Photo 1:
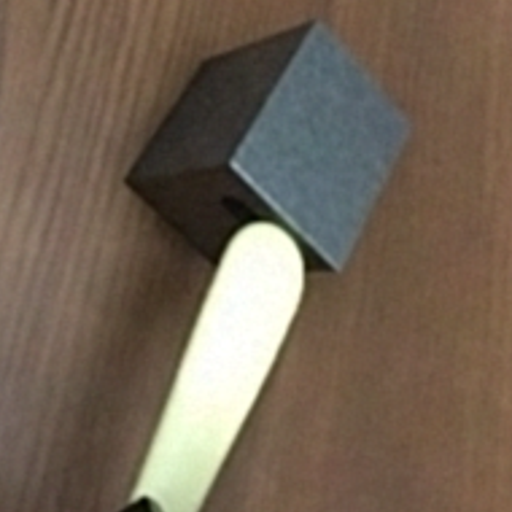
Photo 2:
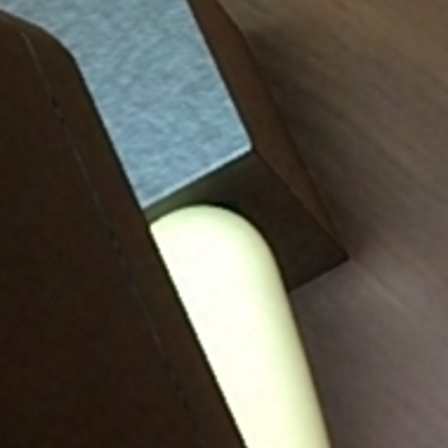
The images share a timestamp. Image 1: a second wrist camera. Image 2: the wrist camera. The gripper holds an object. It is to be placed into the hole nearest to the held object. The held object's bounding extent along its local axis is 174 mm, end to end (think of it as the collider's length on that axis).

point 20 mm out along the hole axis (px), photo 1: (217, 295)
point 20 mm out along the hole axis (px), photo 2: (218, 375)

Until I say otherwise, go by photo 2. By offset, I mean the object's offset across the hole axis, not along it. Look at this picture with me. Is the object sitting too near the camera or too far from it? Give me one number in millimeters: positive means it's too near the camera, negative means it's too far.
+6 mm
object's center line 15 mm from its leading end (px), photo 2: (201, 312)
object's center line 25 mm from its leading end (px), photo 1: (242, 322)
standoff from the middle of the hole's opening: 0 mm
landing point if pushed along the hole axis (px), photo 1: (280, 233)
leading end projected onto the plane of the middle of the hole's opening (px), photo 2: (170, 219)

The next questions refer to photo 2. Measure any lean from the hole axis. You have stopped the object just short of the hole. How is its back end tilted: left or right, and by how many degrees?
Left, 3°
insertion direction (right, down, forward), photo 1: [0.51, -0.74, 0.43]
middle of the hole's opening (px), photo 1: (256, 226)
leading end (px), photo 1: (280, 234)
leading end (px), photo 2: (171, 220)
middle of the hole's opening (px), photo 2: (167, 243)

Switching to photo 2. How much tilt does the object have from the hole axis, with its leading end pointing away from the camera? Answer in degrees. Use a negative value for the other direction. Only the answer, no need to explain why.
9

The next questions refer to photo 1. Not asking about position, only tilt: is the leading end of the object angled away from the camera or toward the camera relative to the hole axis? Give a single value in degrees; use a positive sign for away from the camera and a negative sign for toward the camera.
8

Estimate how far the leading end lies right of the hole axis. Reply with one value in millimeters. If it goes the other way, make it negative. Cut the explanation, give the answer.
6
